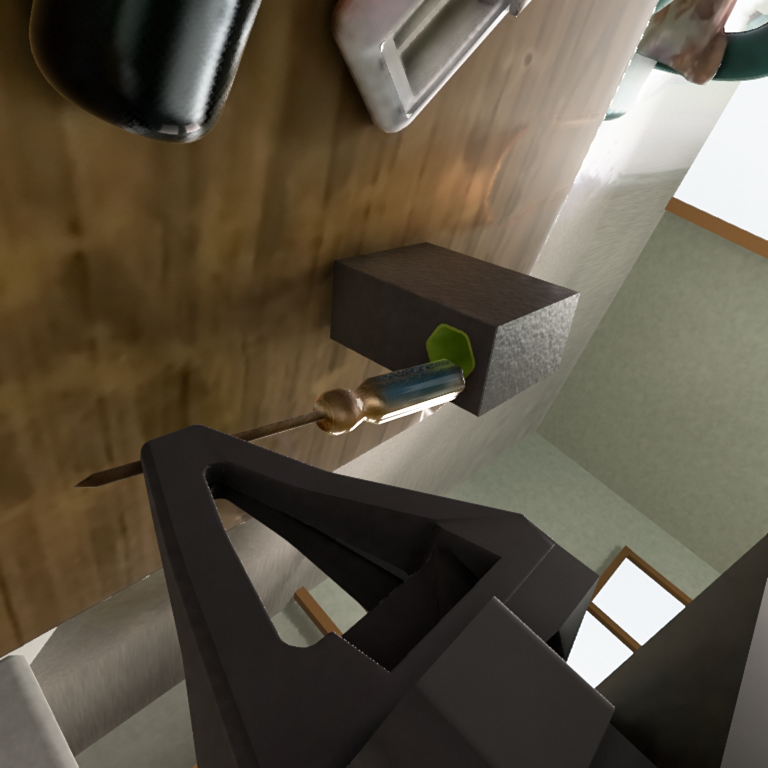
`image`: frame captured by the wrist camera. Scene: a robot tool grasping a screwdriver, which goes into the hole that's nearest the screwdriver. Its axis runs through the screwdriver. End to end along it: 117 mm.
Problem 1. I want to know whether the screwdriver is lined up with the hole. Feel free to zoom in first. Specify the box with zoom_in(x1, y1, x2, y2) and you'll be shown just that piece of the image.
zoom_in(340, 290, 540, 490)
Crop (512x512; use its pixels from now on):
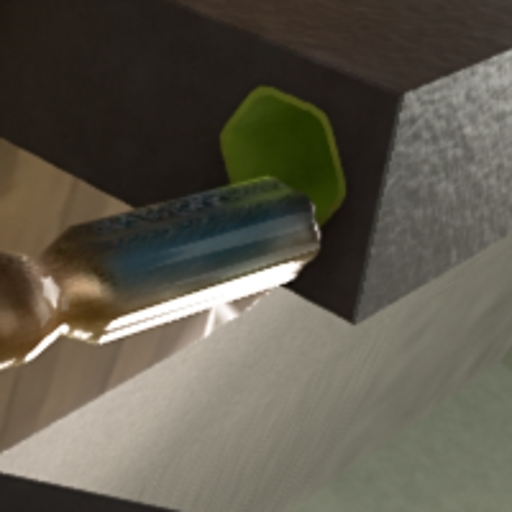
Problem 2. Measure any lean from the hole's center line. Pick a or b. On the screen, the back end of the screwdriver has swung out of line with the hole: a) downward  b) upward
b
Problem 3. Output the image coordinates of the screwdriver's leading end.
(293, 223)
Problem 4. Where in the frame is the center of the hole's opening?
(281, 164)
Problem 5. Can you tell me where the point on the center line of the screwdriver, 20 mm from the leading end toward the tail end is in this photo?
(189, 253)
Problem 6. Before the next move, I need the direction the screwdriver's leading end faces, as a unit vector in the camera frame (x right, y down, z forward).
[0.72, -0.19, 0.67]
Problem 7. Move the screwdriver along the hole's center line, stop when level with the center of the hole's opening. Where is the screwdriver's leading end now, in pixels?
(301, 219)
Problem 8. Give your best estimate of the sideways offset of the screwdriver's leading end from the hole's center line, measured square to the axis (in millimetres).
7.8
